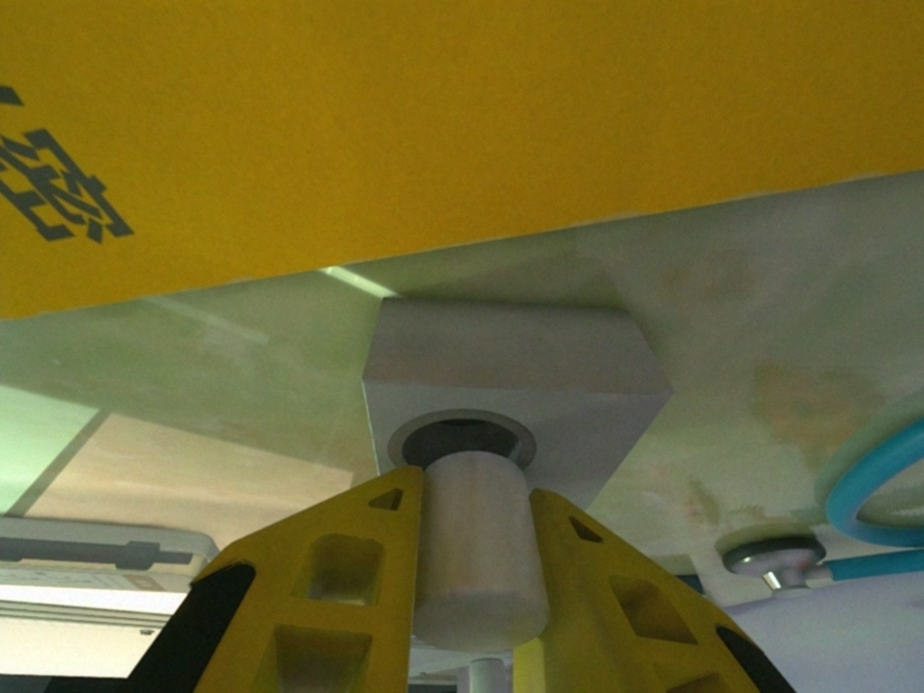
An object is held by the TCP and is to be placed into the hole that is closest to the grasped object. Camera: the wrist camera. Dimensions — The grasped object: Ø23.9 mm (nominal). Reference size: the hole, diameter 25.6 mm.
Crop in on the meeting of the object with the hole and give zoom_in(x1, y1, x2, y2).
zoom_in(320, 363, 650, 693)
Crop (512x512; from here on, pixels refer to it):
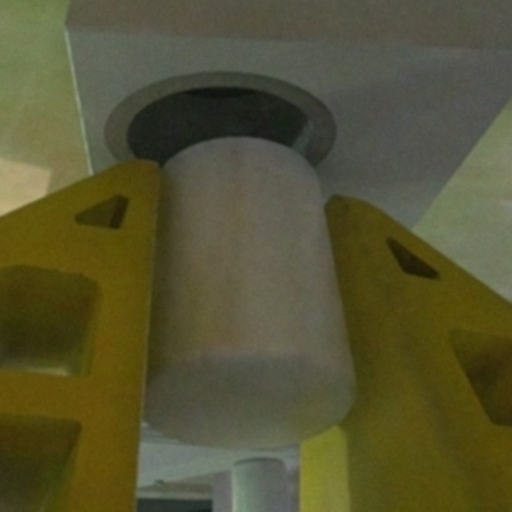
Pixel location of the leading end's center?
(236, 194)
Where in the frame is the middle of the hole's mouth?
(220, 141)
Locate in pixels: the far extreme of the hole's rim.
(222, 184)
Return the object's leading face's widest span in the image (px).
166 px
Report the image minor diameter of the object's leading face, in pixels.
105 px
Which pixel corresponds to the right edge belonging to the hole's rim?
(313, 139)
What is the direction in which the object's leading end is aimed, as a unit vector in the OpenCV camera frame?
[-0.01, -0.53, 0.85]
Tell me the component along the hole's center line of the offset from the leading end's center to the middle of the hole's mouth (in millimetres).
3.1 mm
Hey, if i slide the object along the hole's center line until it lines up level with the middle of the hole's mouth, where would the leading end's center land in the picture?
(235, 173)
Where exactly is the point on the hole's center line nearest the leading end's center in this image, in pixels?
(220, 162)
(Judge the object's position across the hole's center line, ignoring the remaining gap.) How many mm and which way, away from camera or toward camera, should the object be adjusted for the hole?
9.4 mm toward the camera.
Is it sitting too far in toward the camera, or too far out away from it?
Too far out away from it
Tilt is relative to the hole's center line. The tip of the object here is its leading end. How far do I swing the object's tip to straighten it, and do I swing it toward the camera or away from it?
11°, toward the camera
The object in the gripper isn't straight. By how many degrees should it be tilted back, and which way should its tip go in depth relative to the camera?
11°, tip toward the camera
